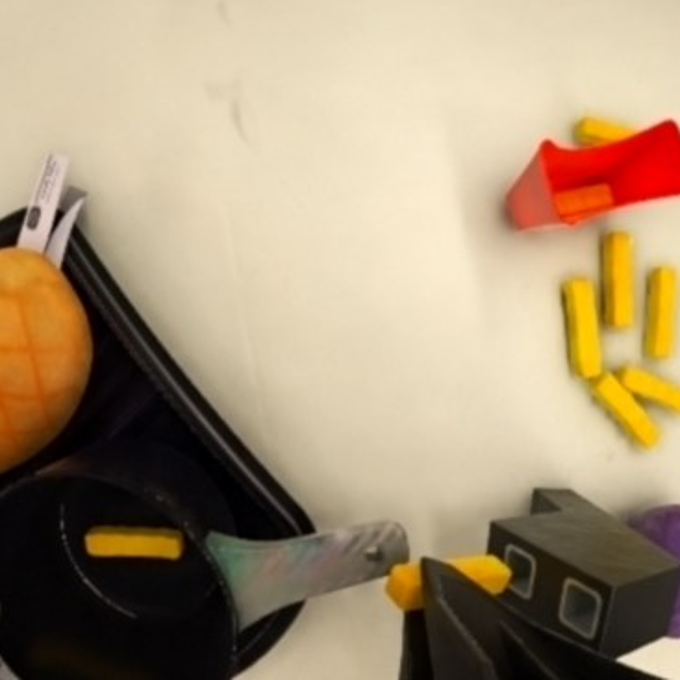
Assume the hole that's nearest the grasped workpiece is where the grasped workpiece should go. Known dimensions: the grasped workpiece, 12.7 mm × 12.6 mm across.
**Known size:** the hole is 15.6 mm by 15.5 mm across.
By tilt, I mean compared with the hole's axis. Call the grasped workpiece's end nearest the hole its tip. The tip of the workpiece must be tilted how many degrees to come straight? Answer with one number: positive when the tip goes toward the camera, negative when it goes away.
+13.1°

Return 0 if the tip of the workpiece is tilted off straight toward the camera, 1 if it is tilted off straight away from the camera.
1

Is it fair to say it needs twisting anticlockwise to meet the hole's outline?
Yes
